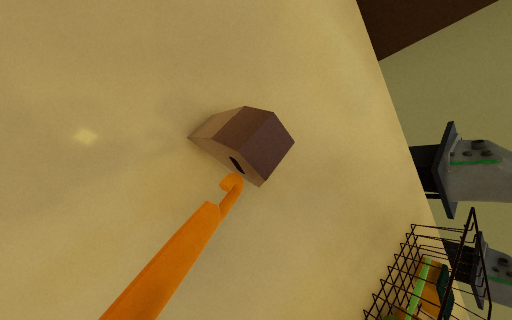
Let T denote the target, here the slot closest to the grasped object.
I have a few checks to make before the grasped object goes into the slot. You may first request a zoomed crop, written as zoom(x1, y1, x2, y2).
zoom(150, 130, 320, 300)
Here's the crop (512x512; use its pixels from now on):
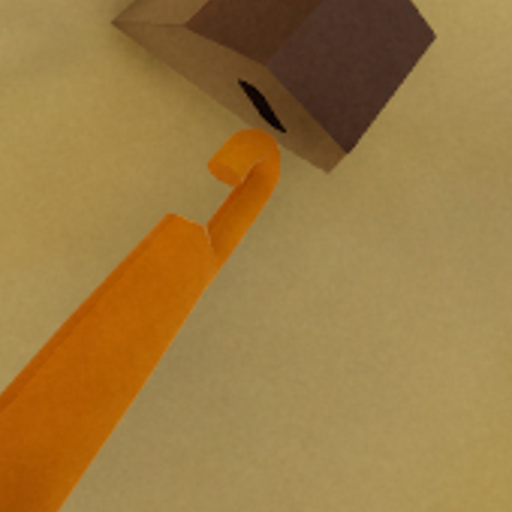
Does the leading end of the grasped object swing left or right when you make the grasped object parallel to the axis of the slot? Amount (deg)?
1° right
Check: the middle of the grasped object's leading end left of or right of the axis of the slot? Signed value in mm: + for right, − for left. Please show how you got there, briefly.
Leading end at x=271, y=143, slot at x=262, y=107
Gap along the axis ≈ 5.4 mm
Pushed straight in, it lands at x=288, y=122
Its miss has a component of 29.7 px right
Scale that way ≈ 4.91 px/mm
Offset = 29.7 / 4.91 = 6.0 mm
Final answer: +6.0
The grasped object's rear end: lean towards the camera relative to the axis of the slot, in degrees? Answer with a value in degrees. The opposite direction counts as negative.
+23
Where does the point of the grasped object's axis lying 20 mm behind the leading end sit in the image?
x=209, y=222
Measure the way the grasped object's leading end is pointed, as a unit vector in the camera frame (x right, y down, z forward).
[0.44, -0.58, 0.69]
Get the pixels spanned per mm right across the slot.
4.8
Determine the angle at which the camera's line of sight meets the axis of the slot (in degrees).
76
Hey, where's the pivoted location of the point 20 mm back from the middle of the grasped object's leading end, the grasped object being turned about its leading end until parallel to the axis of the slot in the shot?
x=201, y=227
